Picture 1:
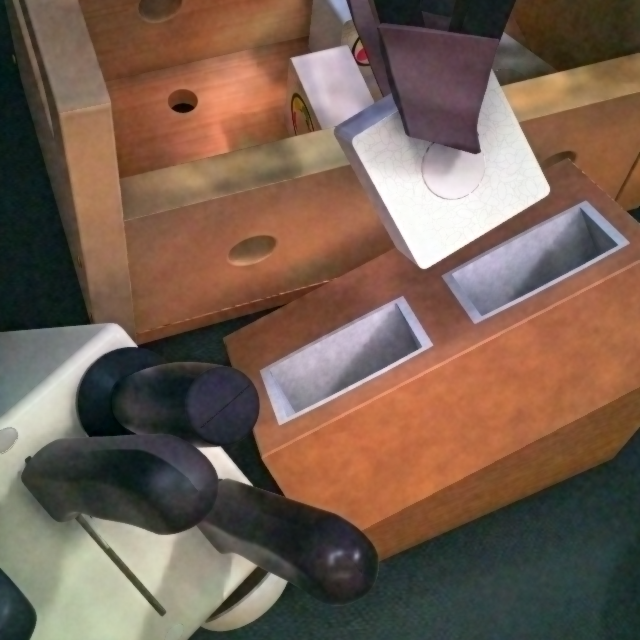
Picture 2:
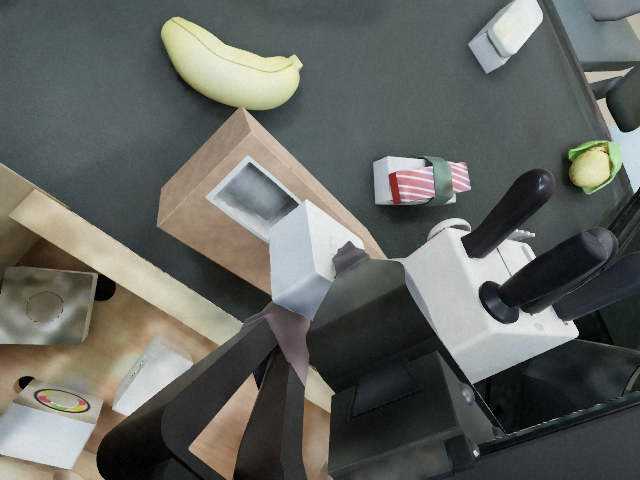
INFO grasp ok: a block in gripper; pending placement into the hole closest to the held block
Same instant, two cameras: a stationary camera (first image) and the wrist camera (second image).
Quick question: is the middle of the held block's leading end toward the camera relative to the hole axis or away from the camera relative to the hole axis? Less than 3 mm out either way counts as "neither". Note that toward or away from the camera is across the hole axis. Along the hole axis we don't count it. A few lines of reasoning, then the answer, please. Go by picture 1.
Picture 1: leading end at (473, 223), hole at (532, 260)
Picture 2: leading end at (317, 233), hole at (262, 206)
Let g be the gap along the axis, d the offset away from picture 1's camera, and s the offset to the right in picture 1
s ≈ -10.5 mm
In picture 1 it looks 13.9 mm out along the axis: 0.82 g + 0.57 d + 0.01 s = 13.9
In picture 2 it looks 18.9 mm across the axis (right is positive): -0.94 d - 0.35 s = 18.9
Solving: g = 28.3 mm, d = -16.2 mm
Answer: Toward
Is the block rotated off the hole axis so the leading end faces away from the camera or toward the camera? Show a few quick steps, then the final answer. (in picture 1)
If it were straight, the block would be seen about 58° from end-on
It's seen about 71° from end-on
Its back end leans 71 - 58 = 13° away from the camera, so its leading end points toward the camera
Answer: Toward
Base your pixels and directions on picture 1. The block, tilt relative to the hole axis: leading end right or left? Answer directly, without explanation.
Right
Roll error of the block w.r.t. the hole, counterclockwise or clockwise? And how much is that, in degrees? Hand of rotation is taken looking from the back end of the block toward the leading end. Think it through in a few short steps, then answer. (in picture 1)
Across its leading end, its midline runs from (410, 262) to (536, 185)
Matched to the hole, that would run from (408, 260) to (538, 186)
So it's rolled about 4° counterclockwise
Answer: 4 degrees counterclockwise
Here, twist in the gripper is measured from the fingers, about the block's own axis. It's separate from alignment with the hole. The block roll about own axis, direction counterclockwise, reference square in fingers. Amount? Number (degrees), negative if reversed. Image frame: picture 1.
9
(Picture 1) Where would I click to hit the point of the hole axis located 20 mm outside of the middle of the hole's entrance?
(509, 202)
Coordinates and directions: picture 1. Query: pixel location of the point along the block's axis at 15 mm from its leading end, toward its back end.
(447, 172)
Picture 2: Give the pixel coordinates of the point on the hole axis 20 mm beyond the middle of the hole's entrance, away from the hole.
(270, 228)
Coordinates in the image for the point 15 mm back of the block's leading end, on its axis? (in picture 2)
(321, 260)
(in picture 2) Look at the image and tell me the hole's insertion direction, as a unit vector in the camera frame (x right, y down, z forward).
[-0.28, -0.57, 0.77]
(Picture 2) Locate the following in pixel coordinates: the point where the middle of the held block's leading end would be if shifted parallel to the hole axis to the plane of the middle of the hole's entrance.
(301, 202)
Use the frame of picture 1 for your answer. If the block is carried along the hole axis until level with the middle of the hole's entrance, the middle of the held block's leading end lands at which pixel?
(508, 307)
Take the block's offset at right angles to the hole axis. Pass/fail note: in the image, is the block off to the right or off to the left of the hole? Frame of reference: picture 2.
Off to the right
